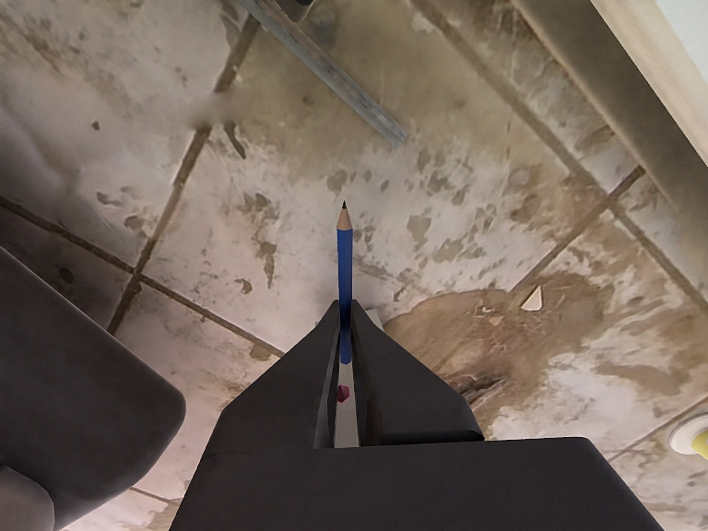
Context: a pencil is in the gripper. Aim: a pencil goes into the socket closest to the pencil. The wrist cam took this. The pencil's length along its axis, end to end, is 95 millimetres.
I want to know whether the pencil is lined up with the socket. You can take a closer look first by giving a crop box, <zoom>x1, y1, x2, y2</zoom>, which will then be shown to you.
<zoom>290, 320, 410, 440</zoom>
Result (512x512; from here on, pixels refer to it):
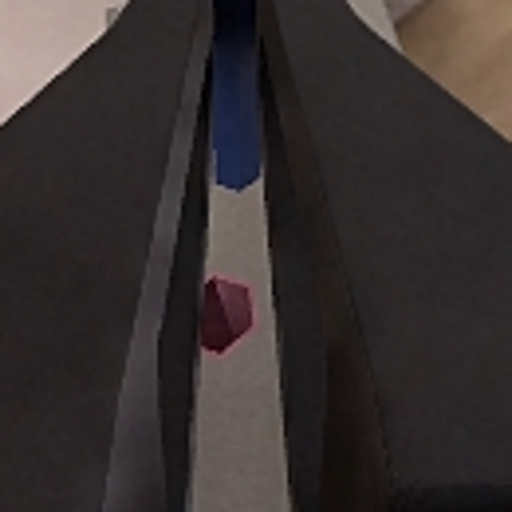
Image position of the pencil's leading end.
(236, 169)
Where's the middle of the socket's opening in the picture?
(216, 314)
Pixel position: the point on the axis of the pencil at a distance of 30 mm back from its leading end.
(234, 13)
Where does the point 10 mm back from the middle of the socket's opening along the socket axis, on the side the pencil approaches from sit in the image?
(204, 279)
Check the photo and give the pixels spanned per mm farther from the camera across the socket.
6.4
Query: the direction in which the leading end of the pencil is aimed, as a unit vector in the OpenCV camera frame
[-0.01, 0.87, 0.50]
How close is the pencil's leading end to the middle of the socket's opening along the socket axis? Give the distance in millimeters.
28.6 mm
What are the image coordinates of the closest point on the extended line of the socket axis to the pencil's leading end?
(179, 207)
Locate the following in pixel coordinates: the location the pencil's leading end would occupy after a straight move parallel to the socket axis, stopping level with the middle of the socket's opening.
(267, 277)
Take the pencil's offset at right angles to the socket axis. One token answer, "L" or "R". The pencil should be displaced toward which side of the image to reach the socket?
L
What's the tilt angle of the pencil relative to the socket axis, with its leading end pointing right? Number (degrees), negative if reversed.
-10
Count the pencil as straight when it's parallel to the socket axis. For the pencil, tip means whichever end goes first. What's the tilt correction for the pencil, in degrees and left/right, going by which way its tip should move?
10° right
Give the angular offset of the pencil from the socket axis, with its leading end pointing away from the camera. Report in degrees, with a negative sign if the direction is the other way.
0
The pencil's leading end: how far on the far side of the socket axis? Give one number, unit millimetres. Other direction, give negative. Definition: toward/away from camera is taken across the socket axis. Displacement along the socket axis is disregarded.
2.2
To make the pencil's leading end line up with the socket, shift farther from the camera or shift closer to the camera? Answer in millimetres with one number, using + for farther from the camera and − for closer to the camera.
-2.2
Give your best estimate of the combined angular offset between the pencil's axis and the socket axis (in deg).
10°
